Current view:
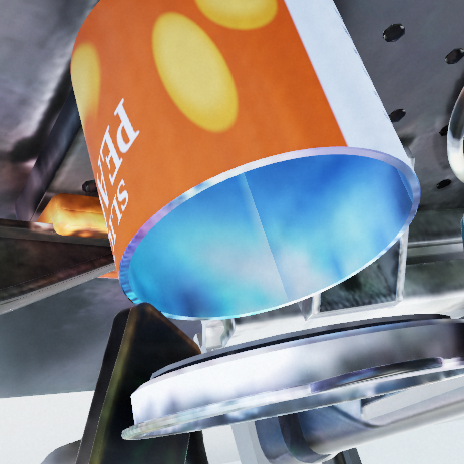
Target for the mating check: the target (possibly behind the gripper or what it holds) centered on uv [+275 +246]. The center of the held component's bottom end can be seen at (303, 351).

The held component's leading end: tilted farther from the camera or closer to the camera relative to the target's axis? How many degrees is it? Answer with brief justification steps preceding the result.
If it were straight, the held component would be seen about 72° from end-on
It's seen about 84° from end-on
Its rear end leans 84 - 72 = 12° farther from the camera, so its leading end points closer to the camera
So: Closer, 12 degrees

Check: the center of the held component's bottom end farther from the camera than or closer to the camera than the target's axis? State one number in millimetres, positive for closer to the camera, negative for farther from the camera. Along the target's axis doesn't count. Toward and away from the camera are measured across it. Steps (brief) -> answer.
Leading end at (303, 351), target at (275, 246)
Gap along the axis ≈ 27.6 mm
Pushed straight in, it lands at (259, 220)
Its miss has a component of 29.5 px closer to the camera
Scale that way ≈ 2.38 px/mm
Offset = 29.5 / 2.38 = 12.4 mm
So: 12.4

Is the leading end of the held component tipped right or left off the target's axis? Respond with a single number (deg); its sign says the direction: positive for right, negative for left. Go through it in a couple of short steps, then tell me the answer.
Leading end at (303, 351)
10 mm back along its center line: (314, 408)
If it were straight, that would be at (321, 404)
The difference has a component of 7.6 px left
At about 5.88 px/mm, that's 7.6 / 5.88 = 1.3 mm
Its rear end leans asin(1.3 / 10) = 7° that way, so its leading end points right
So: 7
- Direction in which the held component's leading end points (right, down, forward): [-0.20, -0.96, 0.22]
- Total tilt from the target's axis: 14 degrees
